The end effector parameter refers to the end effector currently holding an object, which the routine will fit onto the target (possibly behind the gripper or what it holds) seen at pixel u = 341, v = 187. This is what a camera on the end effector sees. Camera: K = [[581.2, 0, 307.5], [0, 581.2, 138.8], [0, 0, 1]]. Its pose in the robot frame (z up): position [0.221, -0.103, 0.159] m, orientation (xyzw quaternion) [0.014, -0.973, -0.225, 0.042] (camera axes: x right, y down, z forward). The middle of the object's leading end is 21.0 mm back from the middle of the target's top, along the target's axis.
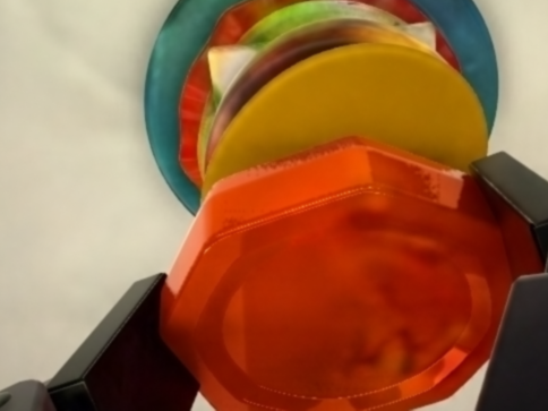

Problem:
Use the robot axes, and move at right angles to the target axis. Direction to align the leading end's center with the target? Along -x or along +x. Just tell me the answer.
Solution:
-x
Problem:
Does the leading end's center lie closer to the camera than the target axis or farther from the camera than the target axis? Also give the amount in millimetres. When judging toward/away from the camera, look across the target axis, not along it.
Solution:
5.4 mm farther
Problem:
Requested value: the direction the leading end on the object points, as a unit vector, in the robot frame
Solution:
[0.04, -0.14, -0.99]
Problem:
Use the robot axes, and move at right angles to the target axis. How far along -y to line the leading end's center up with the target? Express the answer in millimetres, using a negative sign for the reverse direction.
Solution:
6.4
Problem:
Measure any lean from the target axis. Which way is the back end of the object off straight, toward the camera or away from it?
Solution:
Away from the camera, by 8°.
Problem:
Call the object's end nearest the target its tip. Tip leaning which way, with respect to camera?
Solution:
Toward the camera.
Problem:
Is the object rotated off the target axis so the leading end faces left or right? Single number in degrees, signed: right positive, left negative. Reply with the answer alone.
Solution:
0
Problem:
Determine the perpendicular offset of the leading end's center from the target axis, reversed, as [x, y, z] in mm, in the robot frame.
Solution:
[-3.1, -6.4, 0.0]
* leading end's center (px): [336, 269]
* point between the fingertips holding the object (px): [333, 259]
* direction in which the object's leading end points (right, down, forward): [-0.10, -0.56, 0.82]
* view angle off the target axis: 32 degrees
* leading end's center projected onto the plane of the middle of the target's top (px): [325, 211]
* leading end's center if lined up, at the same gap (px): [354, 242]
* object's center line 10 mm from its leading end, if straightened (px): [342, 304]
